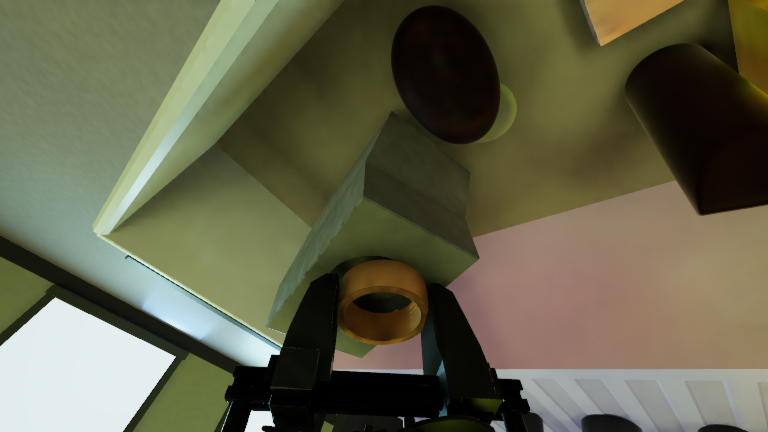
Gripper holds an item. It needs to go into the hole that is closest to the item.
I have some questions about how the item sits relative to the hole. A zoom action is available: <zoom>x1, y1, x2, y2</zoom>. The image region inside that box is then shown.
<zoom>280, 160, 480, 360</zoom>
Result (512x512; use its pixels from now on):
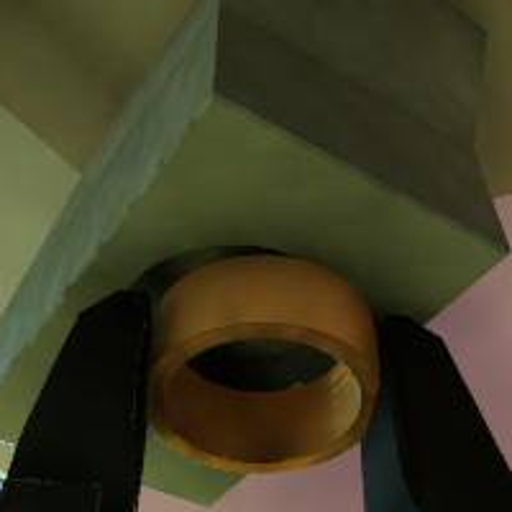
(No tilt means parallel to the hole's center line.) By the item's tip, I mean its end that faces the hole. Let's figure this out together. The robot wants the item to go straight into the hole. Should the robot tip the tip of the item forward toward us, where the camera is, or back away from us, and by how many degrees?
Forward toward us, 2 degrees.
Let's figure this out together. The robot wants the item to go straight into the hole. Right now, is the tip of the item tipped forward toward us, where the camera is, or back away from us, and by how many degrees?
Back away from us, 2 degrees.
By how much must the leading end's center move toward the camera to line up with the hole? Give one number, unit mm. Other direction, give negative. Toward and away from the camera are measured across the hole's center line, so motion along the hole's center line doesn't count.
0
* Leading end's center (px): [262, 334]
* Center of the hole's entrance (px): [234, 327]
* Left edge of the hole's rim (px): [119, 326]
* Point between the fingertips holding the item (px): [262, 342]
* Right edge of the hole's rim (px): [348, 327]
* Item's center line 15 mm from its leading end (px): [262, 405]
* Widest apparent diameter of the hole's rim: 229 px
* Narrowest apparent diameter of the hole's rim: 151 px
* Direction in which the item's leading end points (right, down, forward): [-0.01, -0.58, 0.82]
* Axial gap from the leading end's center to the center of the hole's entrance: 2 mm
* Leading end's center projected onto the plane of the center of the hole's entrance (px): [262, 326]
